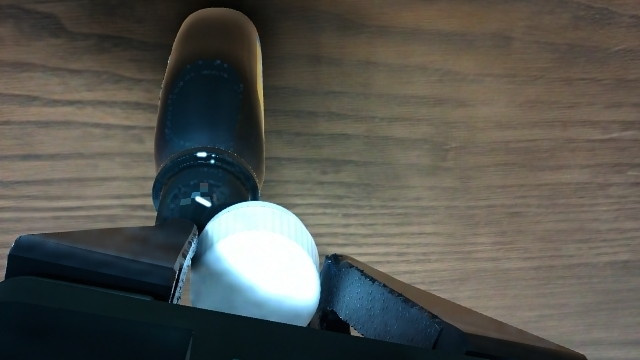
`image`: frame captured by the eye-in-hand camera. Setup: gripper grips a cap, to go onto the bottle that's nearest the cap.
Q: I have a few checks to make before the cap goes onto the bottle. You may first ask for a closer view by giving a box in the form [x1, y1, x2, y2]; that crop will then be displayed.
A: [110, 50, 420, 360]
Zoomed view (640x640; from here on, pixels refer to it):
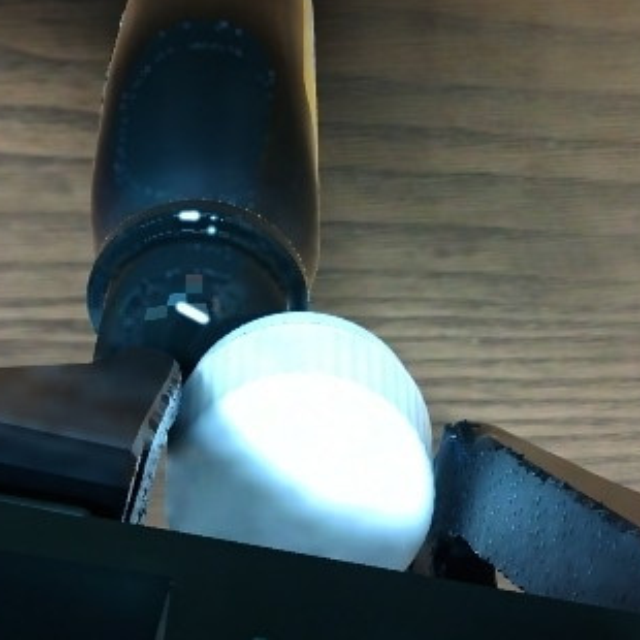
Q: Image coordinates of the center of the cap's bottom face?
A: [300, 422]
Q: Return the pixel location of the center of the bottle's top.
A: [190, 373]
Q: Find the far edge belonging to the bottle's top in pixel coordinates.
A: [188, 448]
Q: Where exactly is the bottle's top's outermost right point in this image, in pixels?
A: [288, 377]
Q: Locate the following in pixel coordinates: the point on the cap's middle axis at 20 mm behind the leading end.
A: [300, 499]
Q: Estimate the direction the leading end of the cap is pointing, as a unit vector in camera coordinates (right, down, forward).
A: [-0.09, -0.32, 0.94]
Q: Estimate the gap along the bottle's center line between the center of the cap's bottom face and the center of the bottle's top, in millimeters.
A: 8 mm
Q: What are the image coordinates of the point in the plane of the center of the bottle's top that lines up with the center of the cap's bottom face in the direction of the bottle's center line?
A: [300, 382]
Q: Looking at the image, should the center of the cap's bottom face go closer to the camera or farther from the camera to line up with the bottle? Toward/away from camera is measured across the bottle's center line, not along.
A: closer
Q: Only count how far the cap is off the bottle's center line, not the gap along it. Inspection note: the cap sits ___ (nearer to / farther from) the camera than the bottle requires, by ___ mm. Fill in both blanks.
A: Farther from, 1 mm
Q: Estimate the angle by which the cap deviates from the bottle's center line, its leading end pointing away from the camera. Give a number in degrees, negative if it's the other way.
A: +14
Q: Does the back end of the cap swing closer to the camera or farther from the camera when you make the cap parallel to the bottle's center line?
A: farther
